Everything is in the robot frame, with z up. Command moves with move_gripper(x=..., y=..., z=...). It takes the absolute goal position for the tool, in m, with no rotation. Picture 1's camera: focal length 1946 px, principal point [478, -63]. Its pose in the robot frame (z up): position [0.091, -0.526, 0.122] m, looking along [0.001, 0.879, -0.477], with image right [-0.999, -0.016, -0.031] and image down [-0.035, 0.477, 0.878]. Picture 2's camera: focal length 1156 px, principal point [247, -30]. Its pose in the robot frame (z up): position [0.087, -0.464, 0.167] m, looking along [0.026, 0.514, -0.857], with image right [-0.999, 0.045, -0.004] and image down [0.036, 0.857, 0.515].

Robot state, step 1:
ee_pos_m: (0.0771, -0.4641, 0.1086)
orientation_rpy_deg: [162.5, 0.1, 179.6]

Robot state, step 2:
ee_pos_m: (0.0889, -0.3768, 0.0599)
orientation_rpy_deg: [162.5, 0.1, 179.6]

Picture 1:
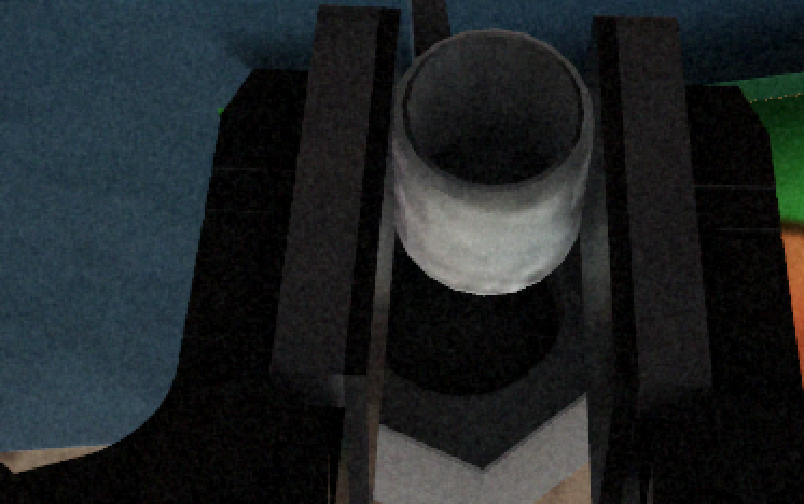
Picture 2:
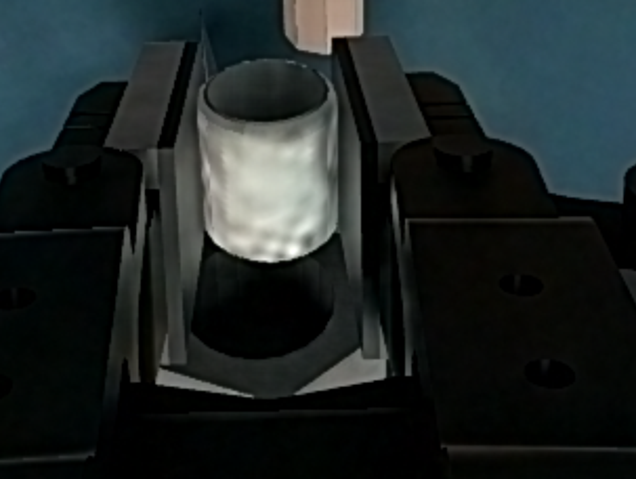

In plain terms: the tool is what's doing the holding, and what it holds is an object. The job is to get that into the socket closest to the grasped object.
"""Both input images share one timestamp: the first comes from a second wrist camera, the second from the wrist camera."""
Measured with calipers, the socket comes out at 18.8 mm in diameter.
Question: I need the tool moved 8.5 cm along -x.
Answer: move_gripper(x=0.0039, y=-0.3768, z=0.0599)
